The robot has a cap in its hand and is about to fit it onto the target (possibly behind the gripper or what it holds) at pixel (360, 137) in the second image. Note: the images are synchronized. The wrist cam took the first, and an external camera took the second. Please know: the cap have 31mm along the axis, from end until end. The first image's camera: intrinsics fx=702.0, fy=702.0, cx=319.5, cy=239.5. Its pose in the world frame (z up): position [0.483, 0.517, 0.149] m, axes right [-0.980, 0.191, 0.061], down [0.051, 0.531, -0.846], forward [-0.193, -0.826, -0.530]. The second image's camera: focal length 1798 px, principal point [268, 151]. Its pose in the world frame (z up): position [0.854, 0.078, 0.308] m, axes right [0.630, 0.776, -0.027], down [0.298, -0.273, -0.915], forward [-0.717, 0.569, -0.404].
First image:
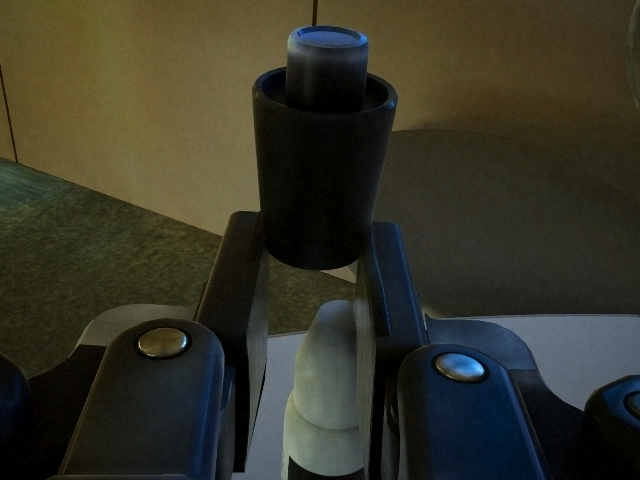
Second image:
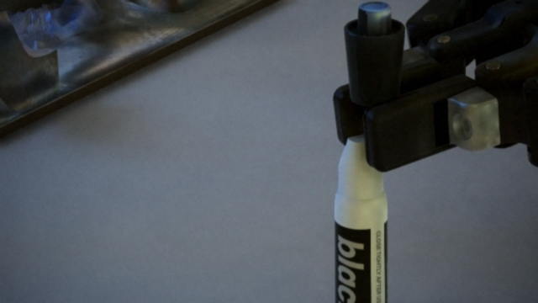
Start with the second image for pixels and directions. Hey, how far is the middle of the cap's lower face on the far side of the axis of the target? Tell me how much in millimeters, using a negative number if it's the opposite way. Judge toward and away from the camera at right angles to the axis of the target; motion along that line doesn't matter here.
-3
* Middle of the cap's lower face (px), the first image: [314, 242]
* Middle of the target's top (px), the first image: [342, 315]
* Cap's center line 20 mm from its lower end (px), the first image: [323, 114]
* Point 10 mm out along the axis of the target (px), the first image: [347, 263]
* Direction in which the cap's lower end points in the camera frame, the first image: [-0.06, 0.84, 0.53]
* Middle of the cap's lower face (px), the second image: [374, 98]
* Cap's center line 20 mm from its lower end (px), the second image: [374, 38]
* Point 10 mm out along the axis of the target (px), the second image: [360, 108]
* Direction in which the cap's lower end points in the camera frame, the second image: [0.03, 0.92, 0.40]
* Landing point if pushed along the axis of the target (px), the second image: [374, 141]
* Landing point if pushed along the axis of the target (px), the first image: [309, 321]
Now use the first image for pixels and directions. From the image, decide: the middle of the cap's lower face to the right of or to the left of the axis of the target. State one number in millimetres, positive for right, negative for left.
-5
